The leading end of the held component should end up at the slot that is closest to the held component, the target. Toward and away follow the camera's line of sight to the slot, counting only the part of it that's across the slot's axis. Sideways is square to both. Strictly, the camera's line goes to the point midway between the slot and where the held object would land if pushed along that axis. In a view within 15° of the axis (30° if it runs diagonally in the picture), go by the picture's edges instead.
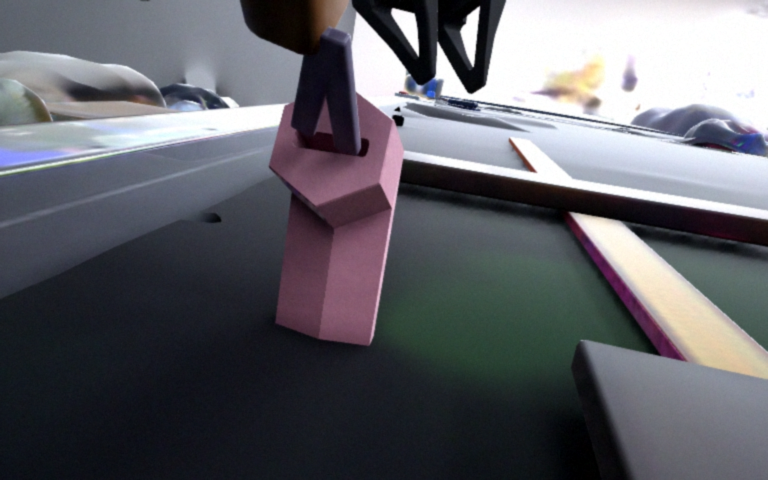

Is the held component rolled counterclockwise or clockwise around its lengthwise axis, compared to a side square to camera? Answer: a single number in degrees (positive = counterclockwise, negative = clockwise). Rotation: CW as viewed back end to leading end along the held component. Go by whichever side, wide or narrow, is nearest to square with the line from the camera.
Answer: -29
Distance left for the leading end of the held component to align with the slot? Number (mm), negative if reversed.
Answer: 0
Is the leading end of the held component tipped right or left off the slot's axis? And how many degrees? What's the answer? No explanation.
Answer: 12 deg left
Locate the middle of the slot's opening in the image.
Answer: (330, 142)
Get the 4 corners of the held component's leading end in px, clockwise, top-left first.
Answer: (296, 120), (362, 147), (356, 158), (290, 130)
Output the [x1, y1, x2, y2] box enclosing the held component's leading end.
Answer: [290, 120, 362, 158]
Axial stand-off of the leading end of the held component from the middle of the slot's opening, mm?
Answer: 3 mm
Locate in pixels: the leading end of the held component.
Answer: (326, 139)
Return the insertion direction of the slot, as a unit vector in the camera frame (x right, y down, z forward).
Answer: [0.15, 0.24, 0.96]
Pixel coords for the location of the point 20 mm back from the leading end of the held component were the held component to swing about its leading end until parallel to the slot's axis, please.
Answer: (303, 101)
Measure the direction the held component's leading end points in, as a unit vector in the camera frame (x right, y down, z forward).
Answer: [-0.05, 0.31, 0.95]
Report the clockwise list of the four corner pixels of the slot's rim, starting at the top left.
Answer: (295, 128), (370, 139), (366, 157), (291, 146)
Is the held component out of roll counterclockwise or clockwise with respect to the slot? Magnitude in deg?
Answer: 11 deg clockwise
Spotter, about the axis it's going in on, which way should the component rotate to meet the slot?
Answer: Counterclockwise
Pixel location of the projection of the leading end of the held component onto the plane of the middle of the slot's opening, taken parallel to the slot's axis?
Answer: (329, 144)
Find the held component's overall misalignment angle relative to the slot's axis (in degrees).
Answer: 12
